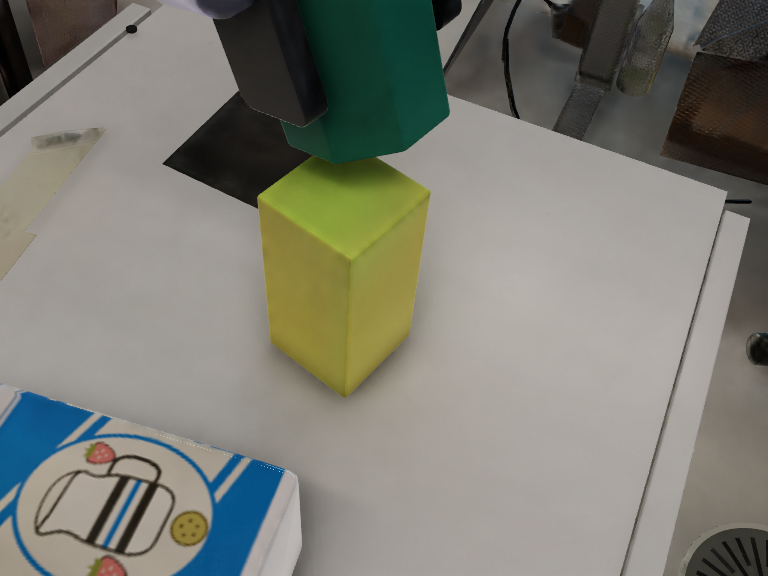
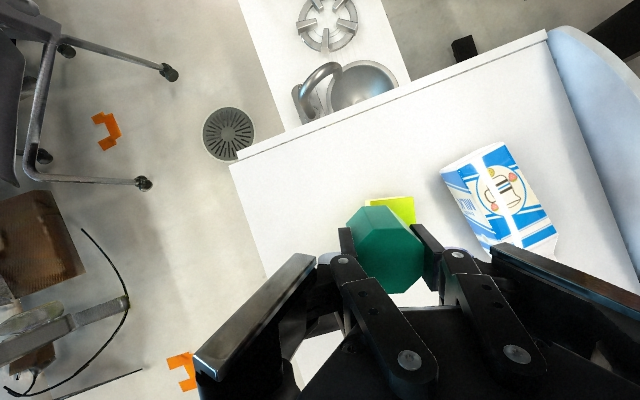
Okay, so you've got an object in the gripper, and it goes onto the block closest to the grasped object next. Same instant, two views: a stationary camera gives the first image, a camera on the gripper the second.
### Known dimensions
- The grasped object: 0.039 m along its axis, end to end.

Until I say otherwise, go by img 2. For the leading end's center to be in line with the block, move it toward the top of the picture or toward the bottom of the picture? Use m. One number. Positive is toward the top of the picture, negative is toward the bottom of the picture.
0.0079

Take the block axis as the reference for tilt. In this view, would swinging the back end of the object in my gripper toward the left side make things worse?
No

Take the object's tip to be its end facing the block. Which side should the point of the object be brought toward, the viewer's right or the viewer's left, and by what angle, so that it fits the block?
The viewer's right, 6°

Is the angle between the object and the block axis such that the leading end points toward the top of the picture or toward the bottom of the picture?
Up

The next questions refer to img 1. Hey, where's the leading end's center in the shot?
(367, 113)

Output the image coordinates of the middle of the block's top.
(345, 192)

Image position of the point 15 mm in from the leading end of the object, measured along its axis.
(352, 56)

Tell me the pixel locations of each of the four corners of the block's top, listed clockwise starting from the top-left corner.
(254, 195), (340, 132), (434, 189), (351, 260)

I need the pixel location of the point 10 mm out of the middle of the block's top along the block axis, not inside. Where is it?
(346, 160)

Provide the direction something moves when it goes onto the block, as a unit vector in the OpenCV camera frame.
[-0.06, 0.62, 0.78]

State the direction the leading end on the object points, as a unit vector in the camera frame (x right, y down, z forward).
[0.20, 0.69, 0.69]

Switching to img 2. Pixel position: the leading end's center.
(374, 233)

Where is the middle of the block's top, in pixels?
(393, 219)

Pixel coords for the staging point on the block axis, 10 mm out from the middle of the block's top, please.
(396, 221)

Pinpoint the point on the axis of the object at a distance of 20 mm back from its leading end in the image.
(381, 246)

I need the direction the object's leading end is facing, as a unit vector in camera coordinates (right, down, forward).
[-0.01, -0.27, 0.96]

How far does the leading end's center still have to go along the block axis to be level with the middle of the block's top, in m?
0.0109 m

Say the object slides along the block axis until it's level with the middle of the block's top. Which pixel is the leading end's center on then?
(373, 231)

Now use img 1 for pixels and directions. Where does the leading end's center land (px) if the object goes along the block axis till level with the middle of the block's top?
(365, 148)

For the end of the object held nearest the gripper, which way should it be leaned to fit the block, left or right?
right

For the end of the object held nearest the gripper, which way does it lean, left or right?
left

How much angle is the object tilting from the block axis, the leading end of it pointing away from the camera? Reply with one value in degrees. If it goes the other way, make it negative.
-6

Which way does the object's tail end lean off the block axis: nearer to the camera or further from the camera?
Further
